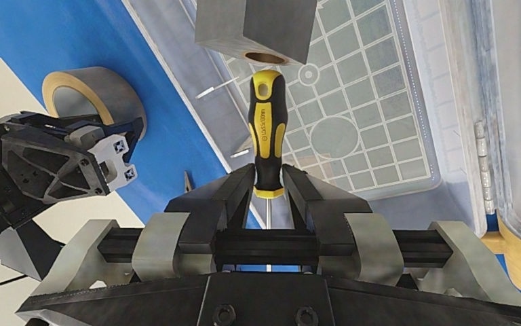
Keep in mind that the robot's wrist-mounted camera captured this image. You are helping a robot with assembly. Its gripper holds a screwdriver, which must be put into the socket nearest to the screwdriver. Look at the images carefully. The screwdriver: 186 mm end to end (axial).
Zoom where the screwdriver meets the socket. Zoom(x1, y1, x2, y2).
zoom(220, 40, 390, 210)
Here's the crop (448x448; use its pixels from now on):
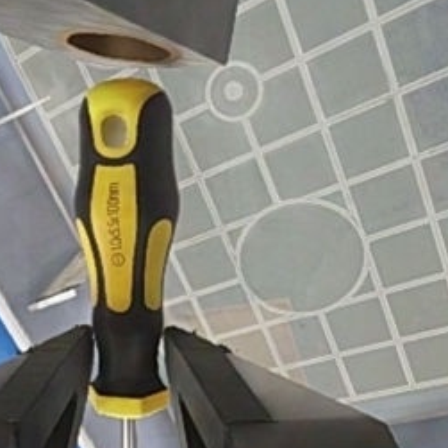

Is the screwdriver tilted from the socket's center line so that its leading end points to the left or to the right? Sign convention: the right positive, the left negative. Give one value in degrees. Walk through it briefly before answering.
Leading end at (125, 79)
50 mm back along its center line: (126, 277)
If it were straight, that would be at (98, 274)
The difference has a component of 28.3 px to the right
At about 3.68 px/mm, that's 28.3 / 3.68 = 7.7 mm
Its tail end leans asin(7.7 / 50) = 9° that way, so its leading end points to the left
So: -9

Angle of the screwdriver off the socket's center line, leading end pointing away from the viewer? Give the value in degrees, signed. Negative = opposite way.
1
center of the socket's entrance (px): (118, 48)
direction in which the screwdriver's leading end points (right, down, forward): [-0.01, -0.98, -0.21]
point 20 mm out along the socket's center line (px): (106, 131)
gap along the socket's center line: 6.9 mm
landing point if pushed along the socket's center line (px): (130, 49)
